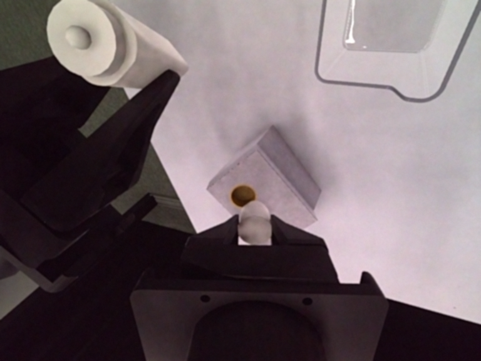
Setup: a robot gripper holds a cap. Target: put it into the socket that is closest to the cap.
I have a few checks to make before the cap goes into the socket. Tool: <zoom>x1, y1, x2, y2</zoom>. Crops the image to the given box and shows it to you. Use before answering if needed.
<zoom>200, 130, 300, 230</zoom>
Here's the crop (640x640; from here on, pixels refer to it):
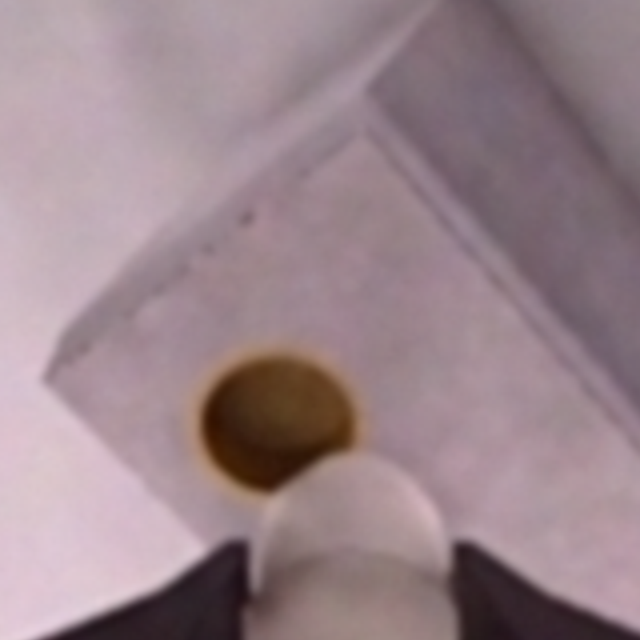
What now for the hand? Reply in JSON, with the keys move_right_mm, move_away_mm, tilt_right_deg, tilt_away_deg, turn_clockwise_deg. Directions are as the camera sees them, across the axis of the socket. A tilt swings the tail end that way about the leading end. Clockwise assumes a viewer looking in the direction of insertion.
{"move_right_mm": -11.4, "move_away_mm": 4.1, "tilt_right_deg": 0, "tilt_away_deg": 1, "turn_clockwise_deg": 0}
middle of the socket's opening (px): (277, 427)
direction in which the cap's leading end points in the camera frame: [0.05, -0.39, 0.92]
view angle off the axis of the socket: 28°
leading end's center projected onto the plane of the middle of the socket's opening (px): (350, 407)
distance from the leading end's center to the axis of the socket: 12 mm
